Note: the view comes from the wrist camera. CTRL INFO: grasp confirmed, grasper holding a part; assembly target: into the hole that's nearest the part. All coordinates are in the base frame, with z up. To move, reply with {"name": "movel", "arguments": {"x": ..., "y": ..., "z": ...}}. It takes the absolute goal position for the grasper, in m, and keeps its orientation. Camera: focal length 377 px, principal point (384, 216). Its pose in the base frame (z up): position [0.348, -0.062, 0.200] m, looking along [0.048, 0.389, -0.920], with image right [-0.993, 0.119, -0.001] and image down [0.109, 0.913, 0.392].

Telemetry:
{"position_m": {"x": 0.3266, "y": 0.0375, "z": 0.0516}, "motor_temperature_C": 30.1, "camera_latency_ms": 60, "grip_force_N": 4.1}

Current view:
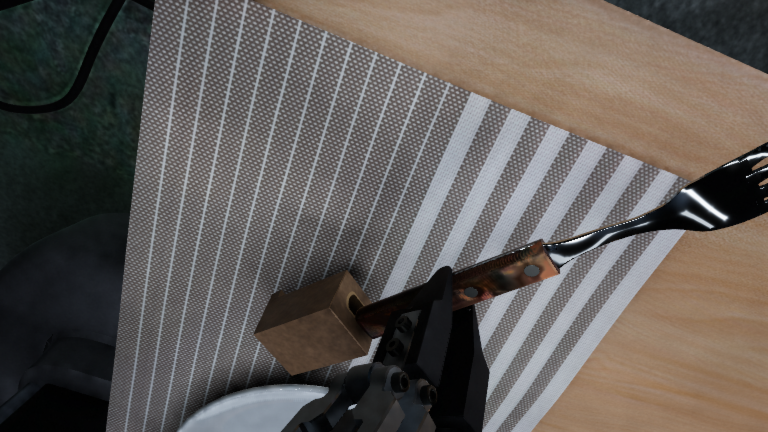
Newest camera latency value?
60 ms
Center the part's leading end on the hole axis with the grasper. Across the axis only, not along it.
{"name": "movel", "arguments": {"x": 0.3280, "y": 0.0319, "z": 0.0472}}
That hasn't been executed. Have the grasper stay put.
{"name": "movel", "arguments": {"x": 0.3266, "y": 0.0375, "z": 0.0516}}
